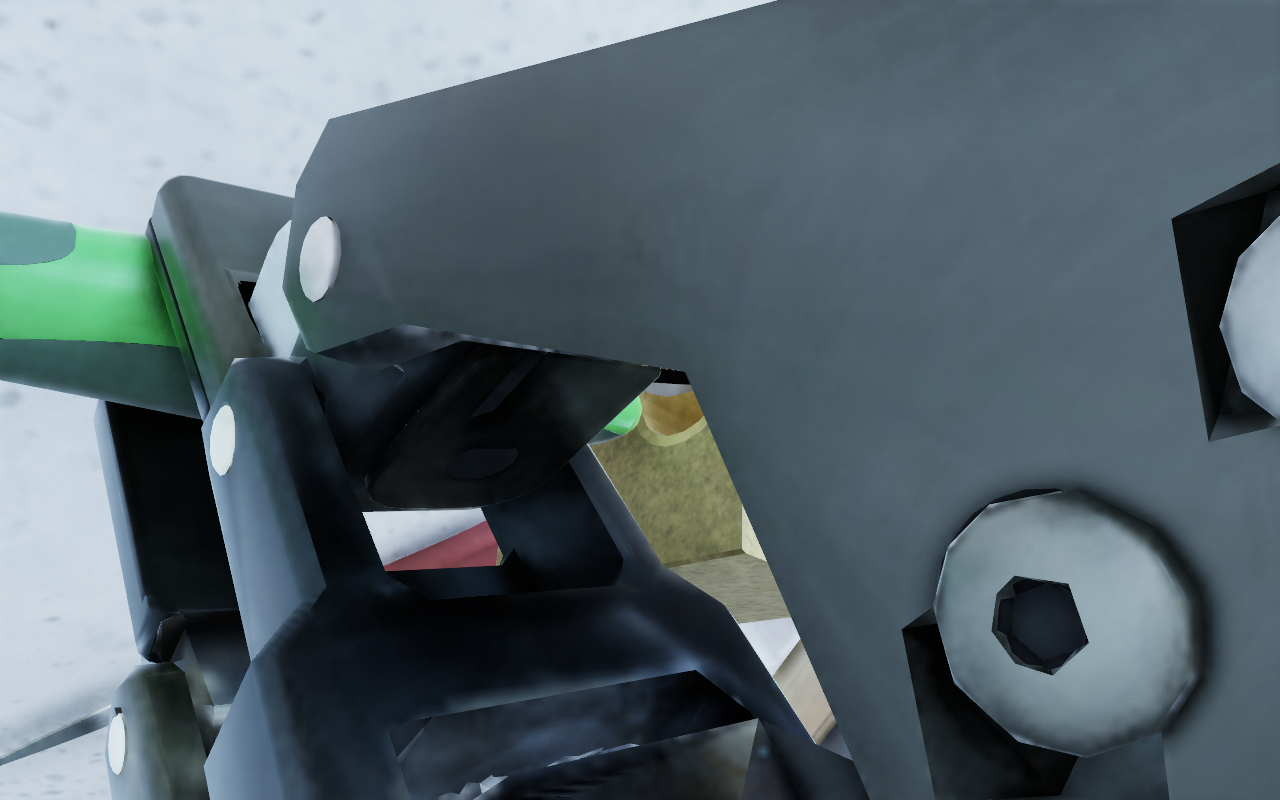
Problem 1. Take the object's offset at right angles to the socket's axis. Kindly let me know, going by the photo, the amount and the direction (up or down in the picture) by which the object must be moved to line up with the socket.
Up, 6.5 mm

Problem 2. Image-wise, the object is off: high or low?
Low

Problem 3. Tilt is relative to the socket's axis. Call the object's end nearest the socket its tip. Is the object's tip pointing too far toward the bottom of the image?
No

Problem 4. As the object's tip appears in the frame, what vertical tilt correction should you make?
Tip tilted down

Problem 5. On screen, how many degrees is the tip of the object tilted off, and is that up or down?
12°, up

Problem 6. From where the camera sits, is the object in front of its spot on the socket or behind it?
behind

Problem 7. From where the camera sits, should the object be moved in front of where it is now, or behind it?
in front

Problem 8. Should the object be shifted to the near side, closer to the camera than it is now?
Yes
